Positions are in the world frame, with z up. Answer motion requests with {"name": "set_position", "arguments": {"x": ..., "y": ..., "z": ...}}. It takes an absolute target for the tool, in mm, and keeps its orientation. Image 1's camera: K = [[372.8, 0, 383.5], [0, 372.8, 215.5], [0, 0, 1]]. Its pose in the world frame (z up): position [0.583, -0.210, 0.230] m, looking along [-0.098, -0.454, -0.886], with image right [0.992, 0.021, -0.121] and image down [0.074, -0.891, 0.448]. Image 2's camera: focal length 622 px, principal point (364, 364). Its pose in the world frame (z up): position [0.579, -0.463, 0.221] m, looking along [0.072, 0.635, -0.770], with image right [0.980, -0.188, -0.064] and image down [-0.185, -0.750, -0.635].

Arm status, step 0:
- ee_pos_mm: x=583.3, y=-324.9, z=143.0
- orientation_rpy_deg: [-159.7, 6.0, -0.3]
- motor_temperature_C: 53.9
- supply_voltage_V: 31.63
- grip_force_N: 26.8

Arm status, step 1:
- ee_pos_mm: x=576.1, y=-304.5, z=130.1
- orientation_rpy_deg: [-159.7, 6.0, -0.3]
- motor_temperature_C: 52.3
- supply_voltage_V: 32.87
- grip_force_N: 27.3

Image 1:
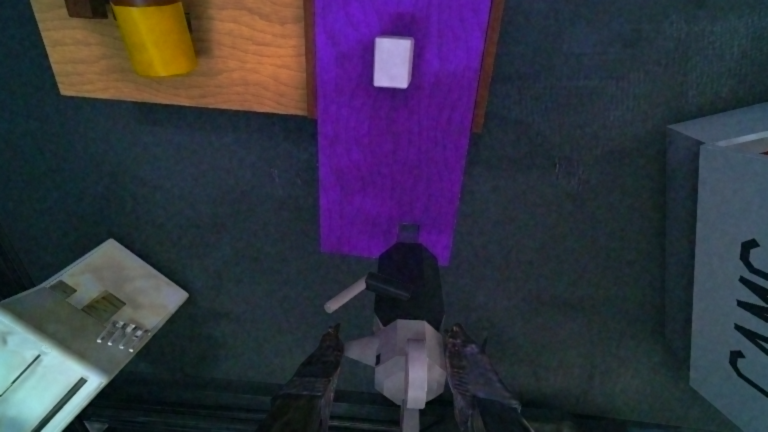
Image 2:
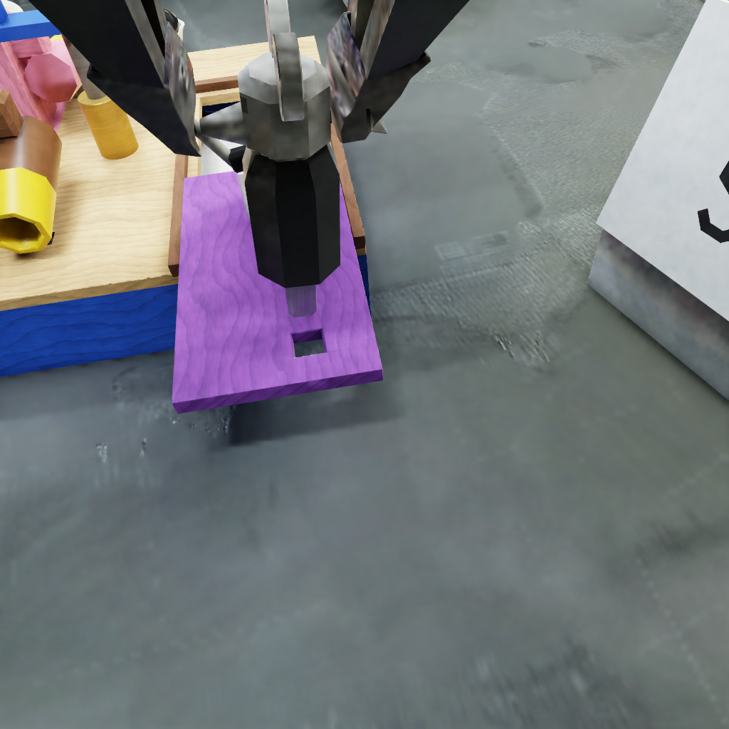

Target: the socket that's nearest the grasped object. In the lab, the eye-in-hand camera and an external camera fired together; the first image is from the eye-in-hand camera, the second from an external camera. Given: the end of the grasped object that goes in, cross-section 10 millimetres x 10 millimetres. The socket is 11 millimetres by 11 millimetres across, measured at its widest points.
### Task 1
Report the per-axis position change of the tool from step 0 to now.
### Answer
x=-7.2, y=20.4, z=-12.9
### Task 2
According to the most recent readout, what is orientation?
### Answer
[-159.7, 6.0, -0.3]
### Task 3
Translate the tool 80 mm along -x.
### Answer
{"name": "set_position", "arguments": {"x": 496.1, "y": -304.5, "z": 130.1}}
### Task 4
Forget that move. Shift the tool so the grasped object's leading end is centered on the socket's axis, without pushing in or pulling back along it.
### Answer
{"name": "set_position", "arguments": {"x": 575.8, "y": -309.1, "z": 130.1}}
